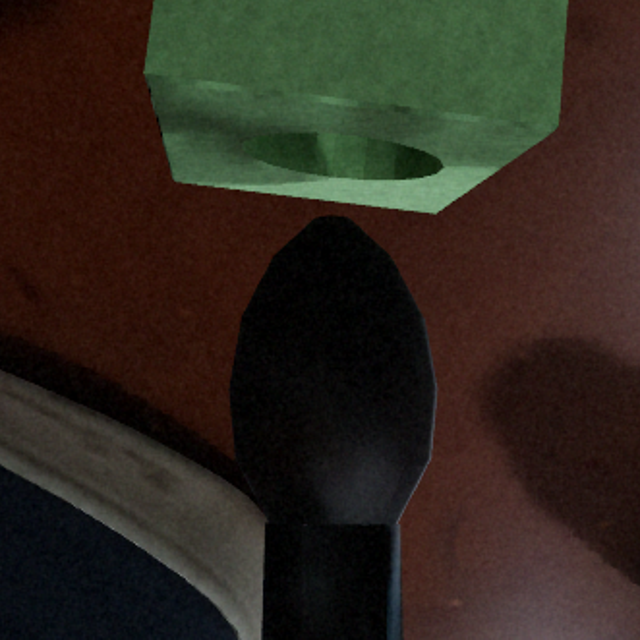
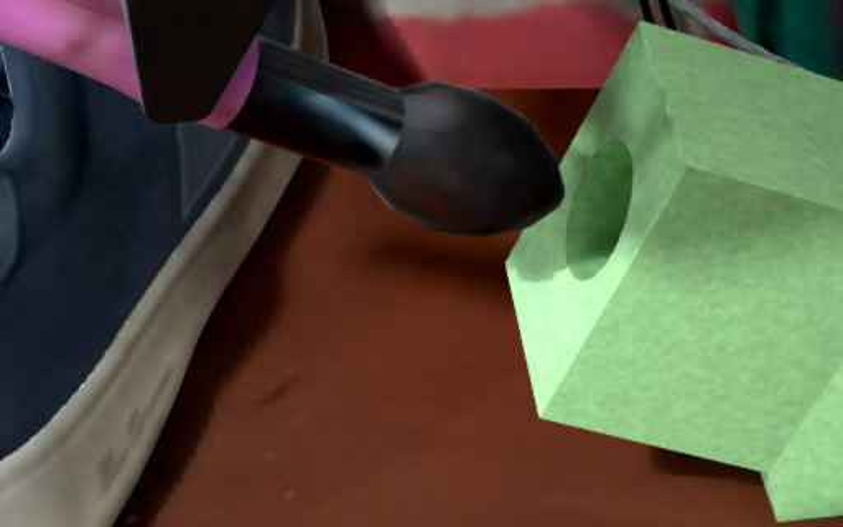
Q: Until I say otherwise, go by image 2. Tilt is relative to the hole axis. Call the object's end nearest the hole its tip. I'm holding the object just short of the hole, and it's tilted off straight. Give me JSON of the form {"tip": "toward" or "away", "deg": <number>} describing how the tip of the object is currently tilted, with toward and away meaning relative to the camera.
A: {"tip": "away", "deg": 9}
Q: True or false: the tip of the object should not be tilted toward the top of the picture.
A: False
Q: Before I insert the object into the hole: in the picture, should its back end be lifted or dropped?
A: Dropped
